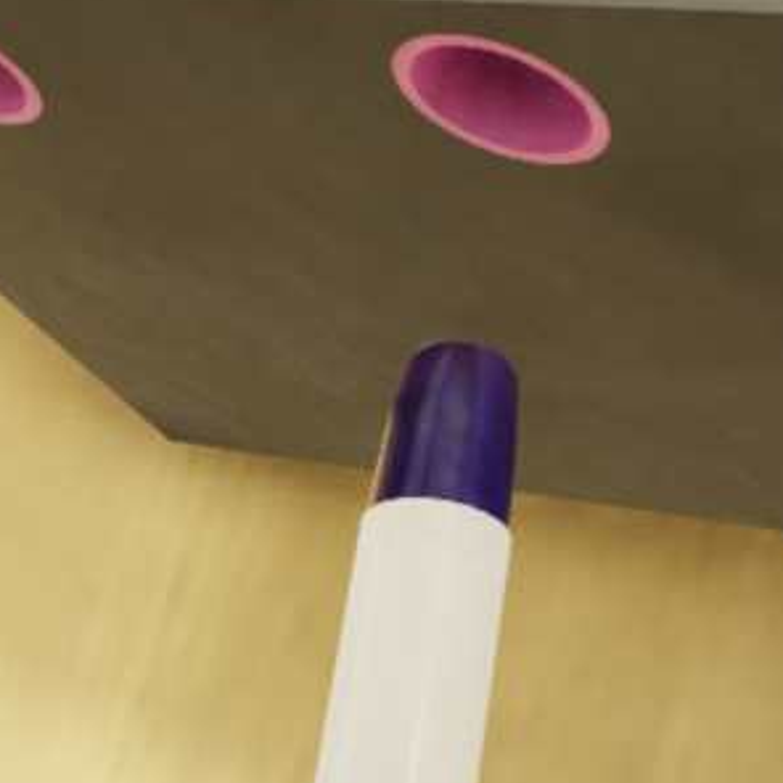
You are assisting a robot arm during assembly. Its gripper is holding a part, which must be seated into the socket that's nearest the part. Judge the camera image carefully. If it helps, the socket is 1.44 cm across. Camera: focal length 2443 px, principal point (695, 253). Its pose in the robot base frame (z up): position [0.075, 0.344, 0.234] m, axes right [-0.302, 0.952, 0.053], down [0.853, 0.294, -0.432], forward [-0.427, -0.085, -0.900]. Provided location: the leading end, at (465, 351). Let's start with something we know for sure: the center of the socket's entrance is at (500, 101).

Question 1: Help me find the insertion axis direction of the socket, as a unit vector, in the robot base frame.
[-1.00, 0.00, 0.00]
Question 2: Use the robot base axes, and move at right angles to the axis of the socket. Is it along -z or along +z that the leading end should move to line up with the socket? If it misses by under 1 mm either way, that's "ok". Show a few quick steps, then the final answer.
Move right ≈ -4.4 mm, along [0.00, 0.98, -0.19]
Move farther from the camera ≈ -2.6 mm, along [0.00, -0.19, -0.98]
z: -4.4 × -0.19 + -2.6 × -0.98 = 3.4 mm
Final answer: +z
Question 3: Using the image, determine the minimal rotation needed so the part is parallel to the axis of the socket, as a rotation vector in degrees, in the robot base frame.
[0, 7, -12]
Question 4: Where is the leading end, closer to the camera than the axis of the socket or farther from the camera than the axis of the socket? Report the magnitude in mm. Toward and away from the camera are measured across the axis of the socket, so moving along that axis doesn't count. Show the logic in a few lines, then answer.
Leading end at (465, 351), socket at (500, 101)
Gap along the axis ≈ 18.6 mm
Pushed straight in, it lands at (549, 137)
Its miss has a component of 15.4 px farther from the camera
Scale that way ≈ 6.02 px/mm
Offset = 15.4 / 6.02 = 2.6 mm
Final answer: 2.6 mm farther
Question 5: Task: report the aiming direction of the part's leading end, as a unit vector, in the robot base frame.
[-0.97, -0.20, -0.11]
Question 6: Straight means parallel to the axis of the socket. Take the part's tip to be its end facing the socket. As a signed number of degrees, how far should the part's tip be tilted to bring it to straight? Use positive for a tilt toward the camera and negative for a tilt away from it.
+9°
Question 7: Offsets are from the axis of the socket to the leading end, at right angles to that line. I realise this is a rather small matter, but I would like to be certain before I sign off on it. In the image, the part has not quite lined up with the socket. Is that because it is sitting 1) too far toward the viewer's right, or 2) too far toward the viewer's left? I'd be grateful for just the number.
1
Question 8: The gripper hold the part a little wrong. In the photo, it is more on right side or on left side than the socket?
Right side
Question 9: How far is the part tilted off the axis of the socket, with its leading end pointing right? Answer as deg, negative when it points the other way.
-10
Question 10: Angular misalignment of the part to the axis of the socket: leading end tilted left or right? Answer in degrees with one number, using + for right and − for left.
-10
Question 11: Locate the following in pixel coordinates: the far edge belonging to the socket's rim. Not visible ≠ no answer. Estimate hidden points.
(485, 141)
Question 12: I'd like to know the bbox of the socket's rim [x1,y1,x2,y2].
[409, 45, 592, 154]
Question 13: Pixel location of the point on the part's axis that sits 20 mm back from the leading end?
(423, 605)
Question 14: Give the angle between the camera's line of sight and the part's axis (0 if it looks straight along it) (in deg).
61
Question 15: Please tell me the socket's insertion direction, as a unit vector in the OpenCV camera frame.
[0.30, -0.85, 0.43]
